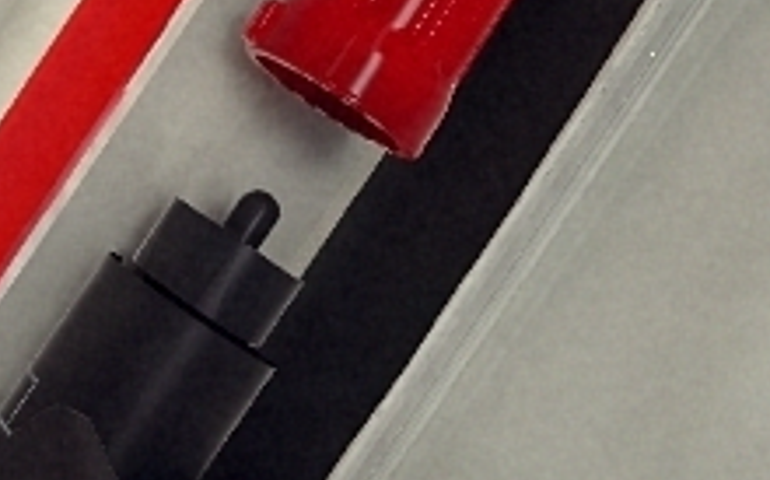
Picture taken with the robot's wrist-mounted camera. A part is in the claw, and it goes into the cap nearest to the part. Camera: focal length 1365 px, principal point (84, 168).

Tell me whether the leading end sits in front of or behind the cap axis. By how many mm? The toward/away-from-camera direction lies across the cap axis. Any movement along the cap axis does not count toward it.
Can't tell exactly from this view: somewhere between 4.0 mm in front and 7.0 mm behind. I'd look again from closer, or from another side.
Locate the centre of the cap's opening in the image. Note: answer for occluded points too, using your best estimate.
(327, 102)
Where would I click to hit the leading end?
(270, 193)
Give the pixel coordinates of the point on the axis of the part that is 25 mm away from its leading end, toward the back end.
(112, 422)
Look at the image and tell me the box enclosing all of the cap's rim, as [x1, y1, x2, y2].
[256, 54, 399, 150]
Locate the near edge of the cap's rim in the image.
(333, 93)
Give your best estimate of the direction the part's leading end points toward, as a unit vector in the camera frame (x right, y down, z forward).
[0.57, -0.82, -0.02]
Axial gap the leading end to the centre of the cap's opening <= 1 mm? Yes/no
no
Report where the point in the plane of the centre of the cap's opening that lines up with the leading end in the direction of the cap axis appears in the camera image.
(329, 107)
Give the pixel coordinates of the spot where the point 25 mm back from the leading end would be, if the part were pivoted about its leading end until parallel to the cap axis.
(113, 423)
